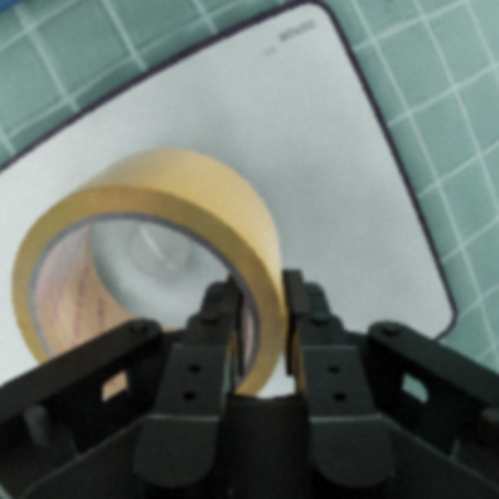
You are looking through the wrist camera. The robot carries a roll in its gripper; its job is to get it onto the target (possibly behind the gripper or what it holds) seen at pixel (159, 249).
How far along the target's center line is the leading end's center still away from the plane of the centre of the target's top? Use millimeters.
Unclear from nearly end-on: roughly 0 to 21 mm. A look from the side would help.
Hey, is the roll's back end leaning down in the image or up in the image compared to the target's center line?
down
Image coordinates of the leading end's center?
x=170, y=256
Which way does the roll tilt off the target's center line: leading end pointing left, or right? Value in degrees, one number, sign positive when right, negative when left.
14
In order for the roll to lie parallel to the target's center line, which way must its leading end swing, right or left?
left
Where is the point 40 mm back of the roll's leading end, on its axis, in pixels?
x=149, y=303
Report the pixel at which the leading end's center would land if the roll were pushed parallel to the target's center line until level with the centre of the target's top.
x=169, y=248
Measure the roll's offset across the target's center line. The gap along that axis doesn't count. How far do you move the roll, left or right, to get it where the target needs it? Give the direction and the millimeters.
5 mm left
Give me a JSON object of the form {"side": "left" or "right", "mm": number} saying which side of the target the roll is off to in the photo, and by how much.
{"side": "right", "mm": 5}
